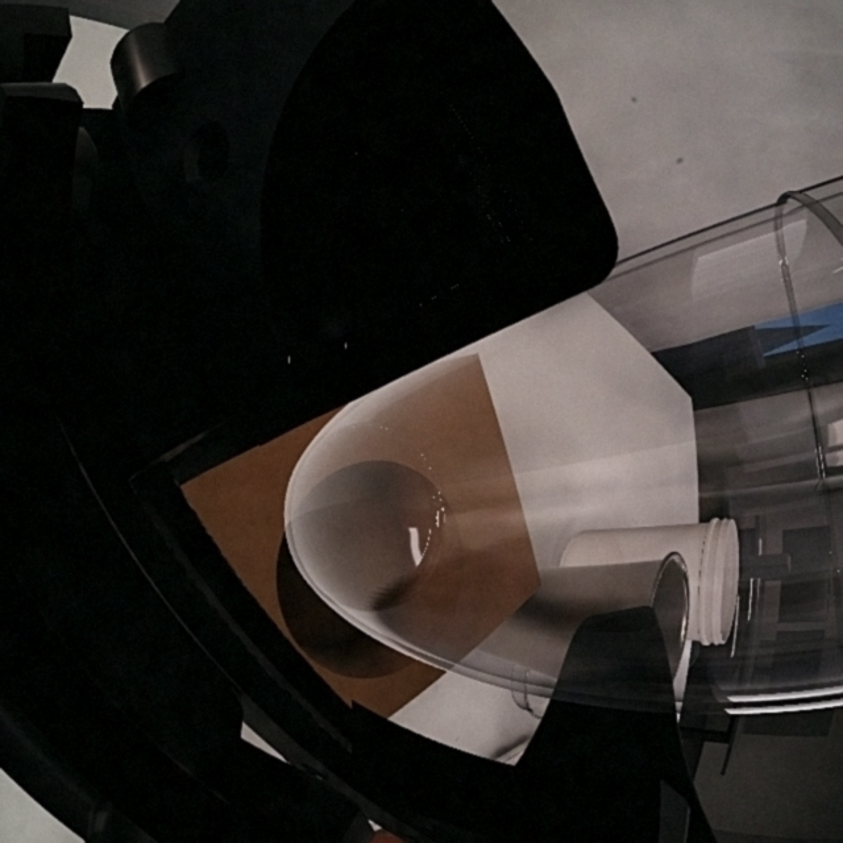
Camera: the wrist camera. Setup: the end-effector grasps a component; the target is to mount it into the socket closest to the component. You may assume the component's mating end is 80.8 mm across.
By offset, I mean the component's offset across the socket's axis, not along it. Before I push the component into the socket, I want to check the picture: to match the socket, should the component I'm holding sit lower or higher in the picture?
lower
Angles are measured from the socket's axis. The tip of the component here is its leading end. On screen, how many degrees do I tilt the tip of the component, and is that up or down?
4°, up
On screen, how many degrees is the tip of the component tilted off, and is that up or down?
4°, down
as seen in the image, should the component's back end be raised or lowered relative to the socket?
it should be lowered.
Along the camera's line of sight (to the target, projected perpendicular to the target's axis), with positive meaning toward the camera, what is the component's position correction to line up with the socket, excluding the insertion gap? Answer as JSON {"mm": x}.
{"mm": -13}
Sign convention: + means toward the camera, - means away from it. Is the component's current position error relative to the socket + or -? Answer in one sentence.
The error is +.
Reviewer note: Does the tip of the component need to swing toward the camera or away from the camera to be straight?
The tip needs to swing 2° away from the camera.
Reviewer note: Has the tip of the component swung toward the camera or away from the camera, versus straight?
The tip has swung 2° toward the camera.
